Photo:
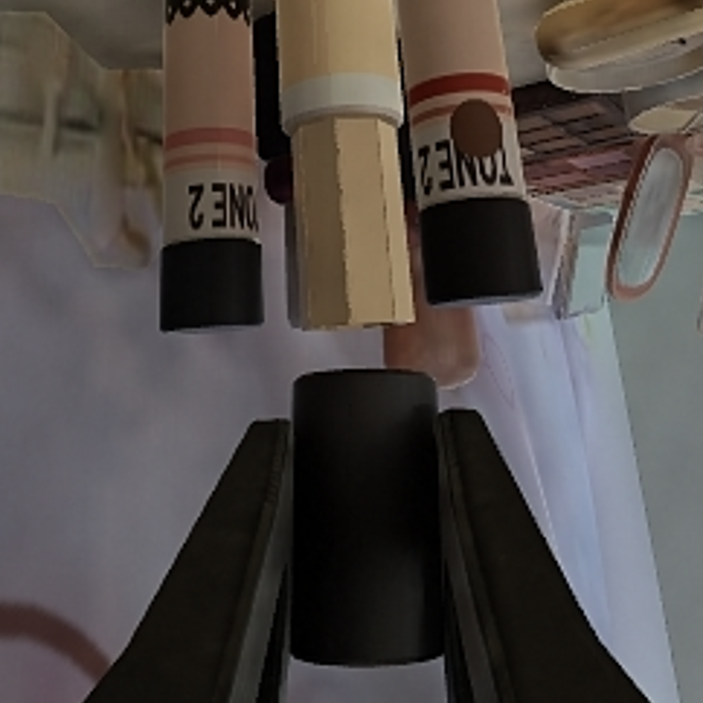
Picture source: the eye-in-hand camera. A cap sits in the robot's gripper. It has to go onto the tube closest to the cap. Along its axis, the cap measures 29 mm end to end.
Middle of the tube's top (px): (358, 326)
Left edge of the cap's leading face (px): (292, 378)
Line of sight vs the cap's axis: 83 degrees
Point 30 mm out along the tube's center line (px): (379, 604)
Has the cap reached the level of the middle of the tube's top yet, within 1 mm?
No
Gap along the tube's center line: 6 mm
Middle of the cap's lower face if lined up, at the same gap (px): (362, 378)
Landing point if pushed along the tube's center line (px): (360, 328)
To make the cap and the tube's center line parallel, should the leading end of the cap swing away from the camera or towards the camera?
Towards
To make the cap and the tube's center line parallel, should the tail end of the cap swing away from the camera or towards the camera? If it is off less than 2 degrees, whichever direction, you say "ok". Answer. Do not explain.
Away
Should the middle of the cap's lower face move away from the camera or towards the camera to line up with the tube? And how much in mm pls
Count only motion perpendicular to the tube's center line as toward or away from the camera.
Hard to tell from this view: somewhere between 26 mm towards and 4 mm away. I'd look again from closer, or from another side.
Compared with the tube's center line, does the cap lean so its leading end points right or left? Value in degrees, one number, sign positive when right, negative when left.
4
